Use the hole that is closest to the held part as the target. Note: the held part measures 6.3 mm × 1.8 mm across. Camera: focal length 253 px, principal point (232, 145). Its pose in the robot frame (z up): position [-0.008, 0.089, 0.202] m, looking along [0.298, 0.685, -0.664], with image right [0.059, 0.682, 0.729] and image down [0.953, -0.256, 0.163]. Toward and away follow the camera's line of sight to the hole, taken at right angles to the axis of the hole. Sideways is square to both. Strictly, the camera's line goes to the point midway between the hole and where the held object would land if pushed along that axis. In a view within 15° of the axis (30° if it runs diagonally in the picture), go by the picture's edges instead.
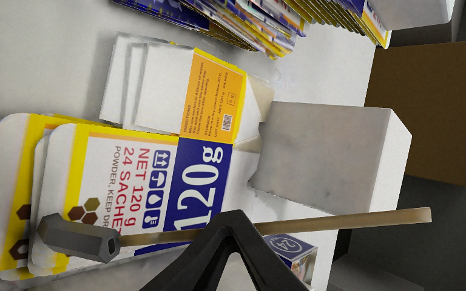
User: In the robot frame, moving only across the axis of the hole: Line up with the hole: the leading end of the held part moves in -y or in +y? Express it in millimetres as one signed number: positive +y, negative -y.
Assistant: -3.9
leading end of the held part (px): (120, 241)
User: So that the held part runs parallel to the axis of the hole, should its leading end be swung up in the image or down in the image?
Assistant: up
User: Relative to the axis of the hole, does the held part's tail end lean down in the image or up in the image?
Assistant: up
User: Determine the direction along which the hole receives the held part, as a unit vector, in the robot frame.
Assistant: [0.00, -0.42, -0.91]
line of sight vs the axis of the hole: 50°
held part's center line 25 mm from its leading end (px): (160, 237)
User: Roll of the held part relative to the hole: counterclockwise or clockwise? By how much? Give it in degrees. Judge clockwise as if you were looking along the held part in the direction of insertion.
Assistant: Unclear from this view: somewhere between 10° clockwise and 20° counterclockwise. A closer look or another angle would help.
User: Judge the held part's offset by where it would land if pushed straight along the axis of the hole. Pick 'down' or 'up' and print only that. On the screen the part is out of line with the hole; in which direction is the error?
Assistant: up
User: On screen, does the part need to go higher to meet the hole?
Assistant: No
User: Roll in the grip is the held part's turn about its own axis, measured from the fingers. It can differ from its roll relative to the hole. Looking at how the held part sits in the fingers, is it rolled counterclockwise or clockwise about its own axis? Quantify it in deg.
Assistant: Hard to tell from this view: somewhere between 39° clockwise and 9° clockwise. I'd look again from closer, or from another side.
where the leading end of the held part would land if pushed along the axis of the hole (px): (117, 240)
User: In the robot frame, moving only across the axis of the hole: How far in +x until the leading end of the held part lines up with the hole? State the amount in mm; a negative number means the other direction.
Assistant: +0.2
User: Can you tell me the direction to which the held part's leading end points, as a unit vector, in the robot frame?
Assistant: [0.17, -0.53, -0.83]
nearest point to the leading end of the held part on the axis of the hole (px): (115, 246)
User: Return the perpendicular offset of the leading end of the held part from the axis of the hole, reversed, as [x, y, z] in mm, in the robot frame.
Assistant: [0.2, -3.9, 1.8]
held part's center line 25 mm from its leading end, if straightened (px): (159, 248)
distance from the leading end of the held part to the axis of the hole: 4.3 mm
